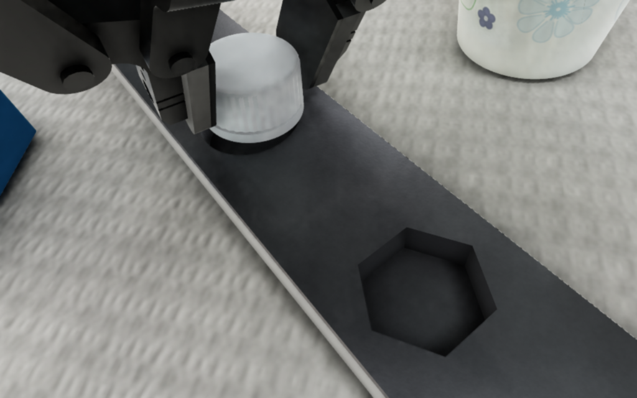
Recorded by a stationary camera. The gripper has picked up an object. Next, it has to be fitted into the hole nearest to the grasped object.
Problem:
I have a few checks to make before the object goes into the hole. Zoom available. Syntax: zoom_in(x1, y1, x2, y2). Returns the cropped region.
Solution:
zoom_in(150, 30, 370, 250)
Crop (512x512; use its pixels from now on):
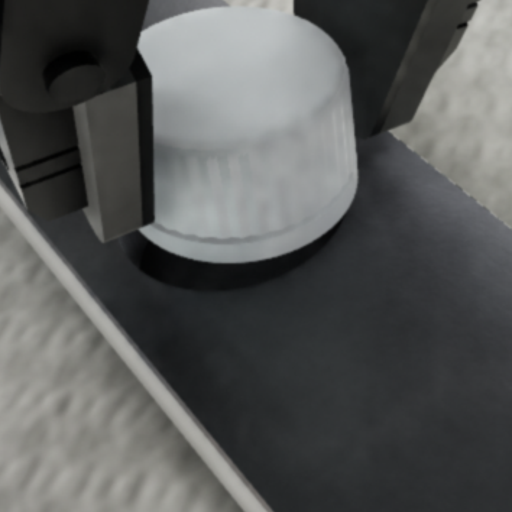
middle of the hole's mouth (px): (232, 201)
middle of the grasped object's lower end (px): (242, 182)
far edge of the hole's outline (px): (211, 128)
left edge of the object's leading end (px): (126, 206)
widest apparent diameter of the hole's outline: 238 px
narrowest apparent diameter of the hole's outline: 161 px
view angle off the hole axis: 48°
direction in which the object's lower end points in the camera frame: [0.02, 0.62, 0.79]
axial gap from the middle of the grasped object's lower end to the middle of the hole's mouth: 1.7 mm
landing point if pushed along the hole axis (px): (244, 191)
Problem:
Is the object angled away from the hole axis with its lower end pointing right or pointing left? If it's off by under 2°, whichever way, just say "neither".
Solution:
left
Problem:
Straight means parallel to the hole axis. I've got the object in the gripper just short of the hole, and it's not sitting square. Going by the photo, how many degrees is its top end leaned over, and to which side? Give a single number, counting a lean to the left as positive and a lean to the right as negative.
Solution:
-5°
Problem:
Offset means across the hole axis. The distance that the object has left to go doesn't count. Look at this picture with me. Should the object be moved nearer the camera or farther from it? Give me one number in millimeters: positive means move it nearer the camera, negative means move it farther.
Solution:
+1.2 mm
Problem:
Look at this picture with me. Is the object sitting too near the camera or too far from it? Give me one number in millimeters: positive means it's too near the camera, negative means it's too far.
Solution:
-1.2 mm
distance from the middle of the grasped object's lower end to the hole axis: 2.3 mm
